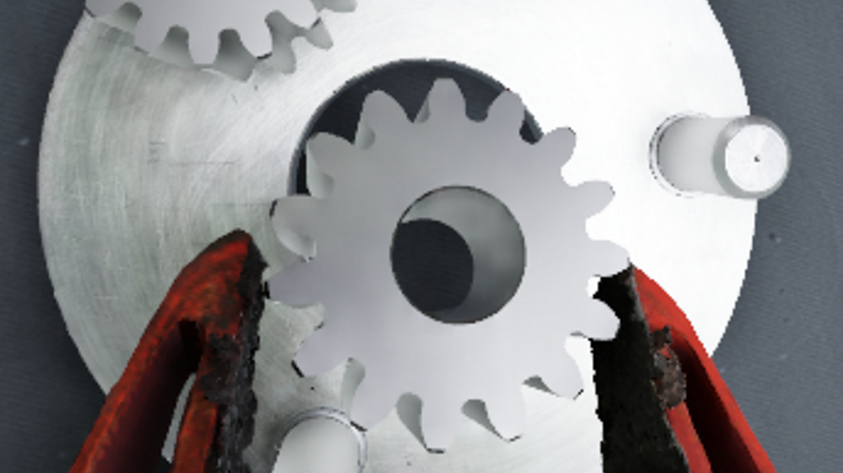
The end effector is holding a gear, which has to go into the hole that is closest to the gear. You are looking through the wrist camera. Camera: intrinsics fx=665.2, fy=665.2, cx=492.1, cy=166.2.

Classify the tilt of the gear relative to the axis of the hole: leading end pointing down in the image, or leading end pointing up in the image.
Down
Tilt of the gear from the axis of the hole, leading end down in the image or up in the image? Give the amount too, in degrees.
15 degrees down
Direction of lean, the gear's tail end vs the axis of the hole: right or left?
Right
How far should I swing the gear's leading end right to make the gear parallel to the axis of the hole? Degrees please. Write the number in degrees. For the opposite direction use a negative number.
7
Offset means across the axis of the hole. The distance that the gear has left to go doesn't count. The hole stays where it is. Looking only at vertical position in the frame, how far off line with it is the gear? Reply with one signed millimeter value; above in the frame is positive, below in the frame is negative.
-9.0 mm
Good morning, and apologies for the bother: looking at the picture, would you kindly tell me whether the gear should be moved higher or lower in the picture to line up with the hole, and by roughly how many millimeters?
Higher, by 9.0 mm
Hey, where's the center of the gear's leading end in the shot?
[424, 269]
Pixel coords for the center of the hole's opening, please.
[425, 192]
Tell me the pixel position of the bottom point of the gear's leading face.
[431, 419]
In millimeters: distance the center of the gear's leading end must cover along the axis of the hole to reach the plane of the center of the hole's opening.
Unclear from nearly end-on: probably 26 to 40 mm. A side view would help.
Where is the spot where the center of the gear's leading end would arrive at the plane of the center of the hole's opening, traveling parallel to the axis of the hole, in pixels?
[417, 239]
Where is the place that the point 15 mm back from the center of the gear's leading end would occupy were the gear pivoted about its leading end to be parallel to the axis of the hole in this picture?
[429, 292]
